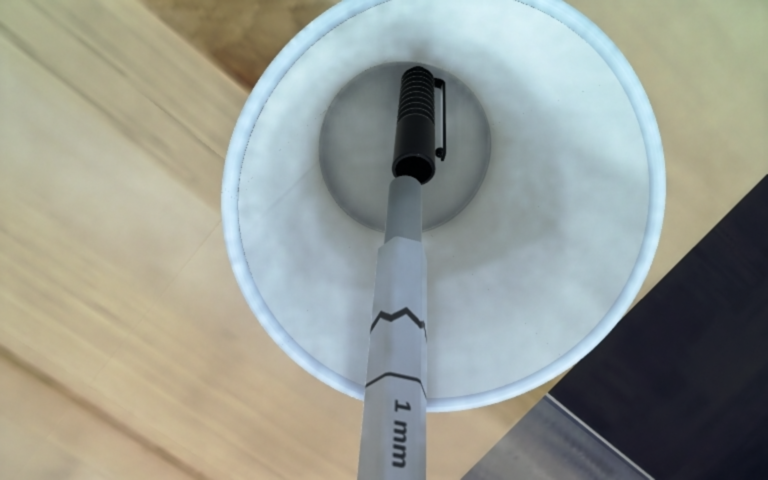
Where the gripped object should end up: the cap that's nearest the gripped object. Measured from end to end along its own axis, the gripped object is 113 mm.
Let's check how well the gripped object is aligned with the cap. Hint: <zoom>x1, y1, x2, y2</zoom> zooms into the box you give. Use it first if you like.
<zoom>310, 80, 500, 270</zoom>
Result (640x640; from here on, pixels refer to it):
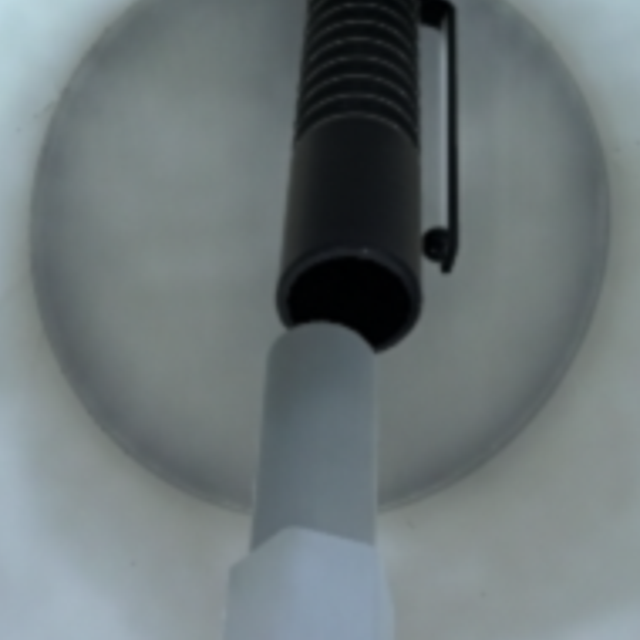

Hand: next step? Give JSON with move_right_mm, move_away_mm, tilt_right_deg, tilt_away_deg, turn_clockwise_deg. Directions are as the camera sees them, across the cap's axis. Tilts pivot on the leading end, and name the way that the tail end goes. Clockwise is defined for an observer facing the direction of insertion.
{"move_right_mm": 2.0, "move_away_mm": 3.3, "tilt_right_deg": 0, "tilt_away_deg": 8, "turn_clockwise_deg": 0}

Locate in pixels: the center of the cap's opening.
x=348, y=304

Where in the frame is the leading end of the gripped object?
x=321, y=369

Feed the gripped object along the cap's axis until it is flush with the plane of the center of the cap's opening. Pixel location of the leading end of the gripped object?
x=326, y=273

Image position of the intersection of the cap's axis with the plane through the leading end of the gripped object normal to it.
x=344, y=401
